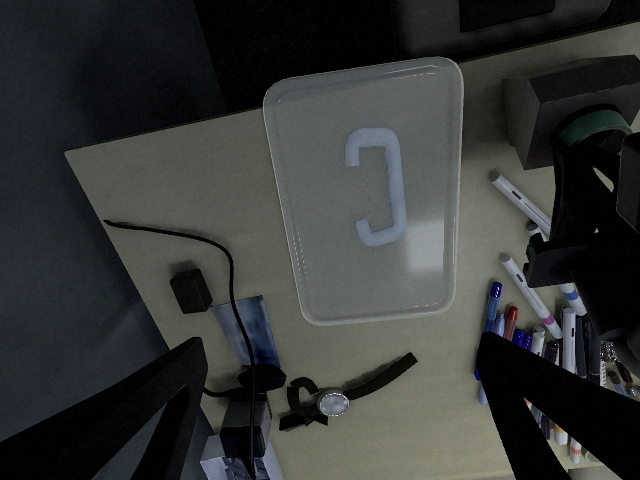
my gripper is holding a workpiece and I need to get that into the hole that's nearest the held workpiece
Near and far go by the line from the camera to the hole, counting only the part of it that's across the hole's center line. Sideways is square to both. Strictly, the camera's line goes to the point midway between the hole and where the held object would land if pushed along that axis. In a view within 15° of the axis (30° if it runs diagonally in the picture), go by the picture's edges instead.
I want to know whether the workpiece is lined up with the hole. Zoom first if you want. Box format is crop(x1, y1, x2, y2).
crop(500, 40, 640, 180)
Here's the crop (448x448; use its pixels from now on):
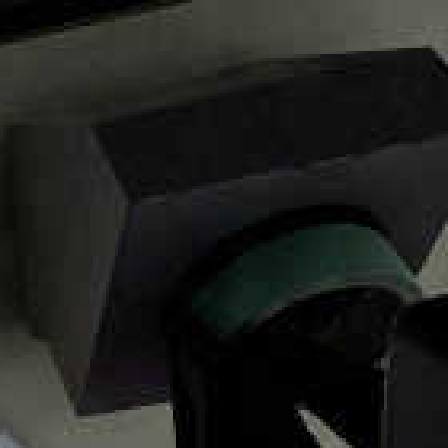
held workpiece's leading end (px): (279, 301)
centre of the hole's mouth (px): (269, 288)
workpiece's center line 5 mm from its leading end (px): (288, 315)
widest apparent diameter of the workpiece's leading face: 234 px
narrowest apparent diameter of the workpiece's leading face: 114 px
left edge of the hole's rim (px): (163, 341)
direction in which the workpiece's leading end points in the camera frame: [0.02, -0.83, 0.55]
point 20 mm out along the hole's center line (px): (302, 345)
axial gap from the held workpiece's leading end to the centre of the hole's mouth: 3.2 mm
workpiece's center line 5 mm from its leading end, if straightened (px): (288, 315)
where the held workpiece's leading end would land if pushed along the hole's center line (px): (274, 292)
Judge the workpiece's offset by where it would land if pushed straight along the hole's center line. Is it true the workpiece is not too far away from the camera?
No
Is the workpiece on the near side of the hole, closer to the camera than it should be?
No
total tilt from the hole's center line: 1°
